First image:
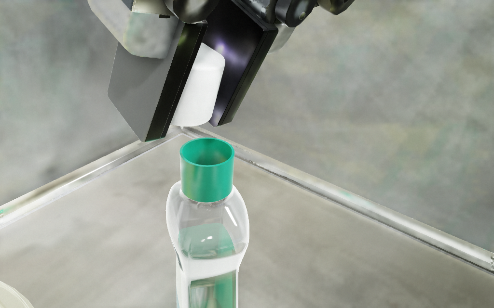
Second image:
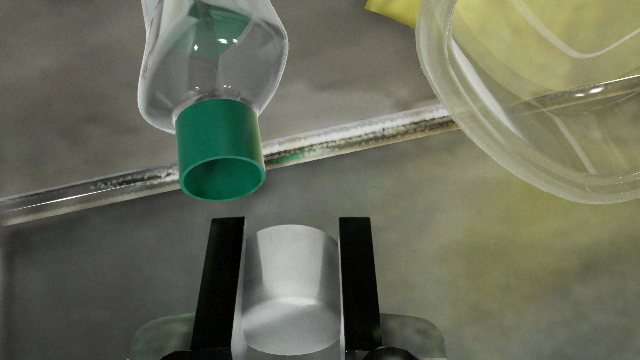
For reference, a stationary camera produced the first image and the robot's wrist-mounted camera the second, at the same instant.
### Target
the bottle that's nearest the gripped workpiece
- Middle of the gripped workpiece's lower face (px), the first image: (176, 106)
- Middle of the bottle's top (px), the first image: (207, 151)
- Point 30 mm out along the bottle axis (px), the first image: (208, 73)
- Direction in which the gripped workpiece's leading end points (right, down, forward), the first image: [-0.28, 0.79, 0.55]
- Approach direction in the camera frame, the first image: [-0.07, 0.84, 0.54]
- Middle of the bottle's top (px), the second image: (223, 179)
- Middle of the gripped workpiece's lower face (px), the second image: (289, 255)
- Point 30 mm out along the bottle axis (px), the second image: (236, 298)
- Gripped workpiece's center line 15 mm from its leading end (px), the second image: (290, 314)
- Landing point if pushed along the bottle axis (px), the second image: (276, 173)
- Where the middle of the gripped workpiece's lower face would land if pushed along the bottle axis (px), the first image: (178, 163)
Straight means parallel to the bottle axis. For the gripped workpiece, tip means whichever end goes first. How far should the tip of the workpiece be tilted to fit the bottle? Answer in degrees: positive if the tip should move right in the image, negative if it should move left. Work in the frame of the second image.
-7°
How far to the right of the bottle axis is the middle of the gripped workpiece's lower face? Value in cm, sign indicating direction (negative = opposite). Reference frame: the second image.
1.27
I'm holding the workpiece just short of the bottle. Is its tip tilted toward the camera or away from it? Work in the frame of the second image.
Away from the camera.
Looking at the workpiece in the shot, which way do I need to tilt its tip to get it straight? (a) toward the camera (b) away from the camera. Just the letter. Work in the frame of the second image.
a
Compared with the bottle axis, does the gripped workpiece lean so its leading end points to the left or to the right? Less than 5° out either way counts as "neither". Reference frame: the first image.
Left
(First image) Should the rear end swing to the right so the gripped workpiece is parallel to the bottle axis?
No
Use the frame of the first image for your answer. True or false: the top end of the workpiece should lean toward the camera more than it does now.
False
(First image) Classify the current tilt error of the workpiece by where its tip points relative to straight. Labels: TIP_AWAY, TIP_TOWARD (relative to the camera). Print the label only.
TIP_AWAY
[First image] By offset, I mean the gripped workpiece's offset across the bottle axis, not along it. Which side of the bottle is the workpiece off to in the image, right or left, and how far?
Left, 10.2 mm
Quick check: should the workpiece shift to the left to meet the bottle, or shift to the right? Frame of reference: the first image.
It should shift to the right.
